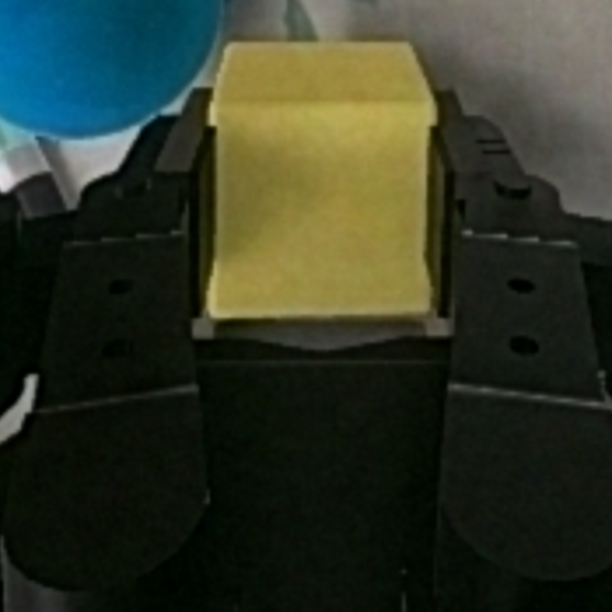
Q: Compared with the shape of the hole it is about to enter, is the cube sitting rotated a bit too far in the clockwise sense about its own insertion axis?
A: No
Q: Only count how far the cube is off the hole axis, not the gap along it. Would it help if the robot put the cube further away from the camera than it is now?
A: No
